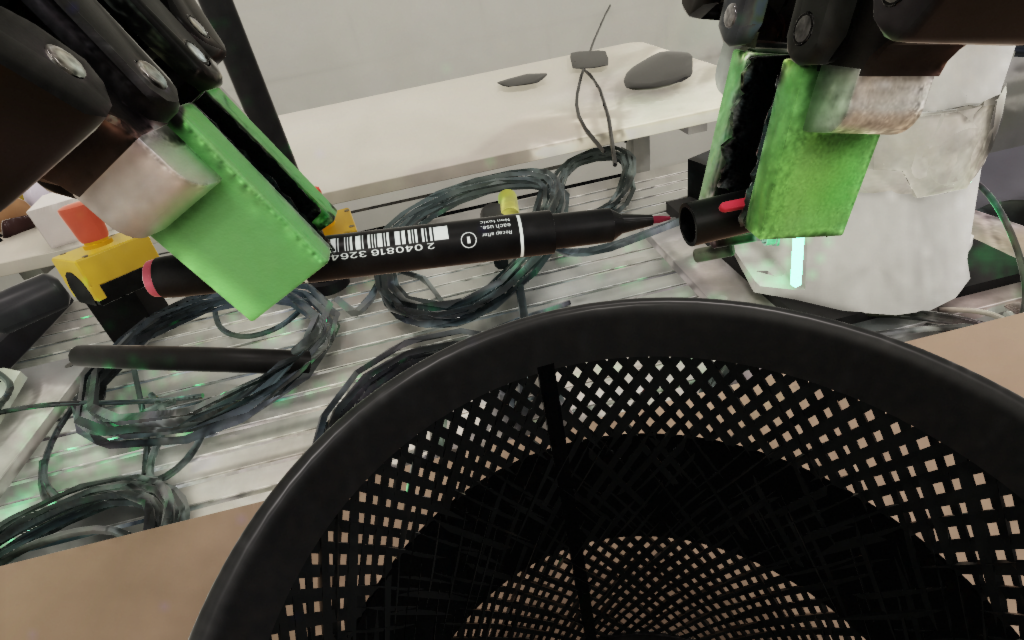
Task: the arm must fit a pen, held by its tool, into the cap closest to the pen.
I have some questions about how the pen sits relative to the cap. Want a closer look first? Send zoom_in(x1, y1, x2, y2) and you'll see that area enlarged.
zoom_in(570, 130, 750, 310)
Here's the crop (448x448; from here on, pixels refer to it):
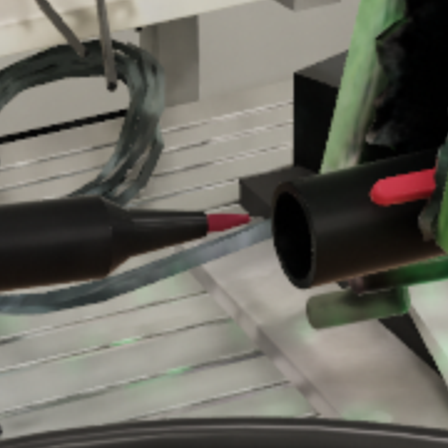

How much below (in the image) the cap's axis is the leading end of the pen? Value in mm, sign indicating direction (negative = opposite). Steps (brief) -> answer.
Leading end at [250, 218], cap at [292, 236]
Gap along the axis ≈ 2.2 mm
Pushed straight in, it lands at [271, 213]
Its miss has a component of 26.8 px up in the image
Scale that way ≈ 10.03 px/mm
Offset = 26.8 / 10.03 = 2.7 mm
Answer: -2.7

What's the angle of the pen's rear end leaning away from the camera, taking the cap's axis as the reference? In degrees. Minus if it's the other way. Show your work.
If it were straight, the pen would be seen about 70° from end-on
It's seen about 67° from end-on
Its rear end leans 70 - 67 = 3° towards the camera, so its leading end points away from the camera
Answer: -3

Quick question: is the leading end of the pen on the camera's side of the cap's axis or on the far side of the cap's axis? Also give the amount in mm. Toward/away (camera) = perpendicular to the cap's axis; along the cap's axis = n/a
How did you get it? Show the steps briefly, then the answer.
Leading end at [250, 218], cap at [292, 236]
Gap along the axis ≈ 2.2 mm
Pushed straight in, it lands at [271, 213]
Its miss has a component of 16.2 px away from the camera
Scale that way ≈ 3.78 px/mm
Offset = 16.2 / 3.78 = 4.3 mm
Answer: 4.3 mm to the far side

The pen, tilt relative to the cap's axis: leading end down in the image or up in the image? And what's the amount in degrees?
6 degrees down

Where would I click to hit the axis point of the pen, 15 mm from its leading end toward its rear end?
[108, 235]

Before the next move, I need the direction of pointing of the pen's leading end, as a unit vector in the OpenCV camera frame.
[0.98, -0.13, 0.11]

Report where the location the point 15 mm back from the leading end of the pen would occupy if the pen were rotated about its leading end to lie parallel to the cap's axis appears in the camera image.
[108, 252]
